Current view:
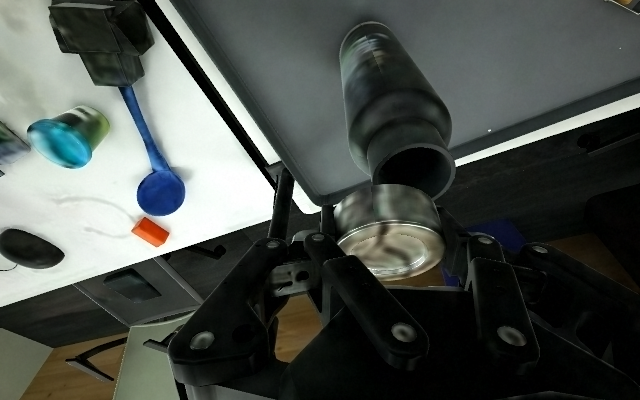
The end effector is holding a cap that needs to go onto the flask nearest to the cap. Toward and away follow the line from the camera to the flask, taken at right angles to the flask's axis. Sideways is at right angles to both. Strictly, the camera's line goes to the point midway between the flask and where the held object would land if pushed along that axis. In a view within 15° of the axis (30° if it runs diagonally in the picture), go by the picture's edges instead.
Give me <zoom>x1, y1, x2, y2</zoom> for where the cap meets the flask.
<zoom>300, 80, 530, 310</zoom>
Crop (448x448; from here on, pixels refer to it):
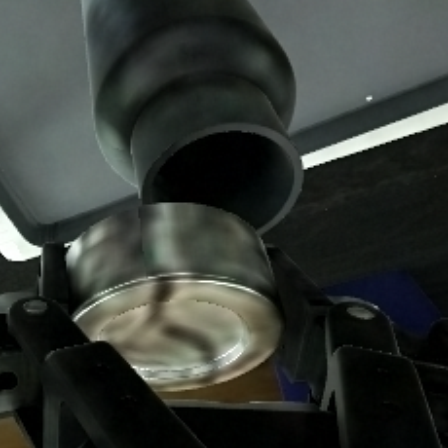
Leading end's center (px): (161, 271)
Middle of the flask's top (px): (220, 192)
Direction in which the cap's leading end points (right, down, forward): [0.03, -0.75, 0.66]
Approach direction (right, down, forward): [0.02, -0.66, 0.75]
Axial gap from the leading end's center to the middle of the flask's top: 24 mm
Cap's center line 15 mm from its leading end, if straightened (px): (169, 311)
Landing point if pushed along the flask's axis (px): (149, 216)
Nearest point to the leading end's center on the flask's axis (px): (240, 246)
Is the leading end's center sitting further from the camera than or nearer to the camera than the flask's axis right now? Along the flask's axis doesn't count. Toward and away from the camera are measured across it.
Further
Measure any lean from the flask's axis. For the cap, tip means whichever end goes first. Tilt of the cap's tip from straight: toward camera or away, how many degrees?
Toward, 6°
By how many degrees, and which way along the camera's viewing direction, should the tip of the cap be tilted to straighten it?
6° away from the camera
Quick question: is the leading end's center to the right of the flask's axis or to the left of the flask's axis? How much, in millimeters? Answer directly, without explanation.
Left, 22 mm
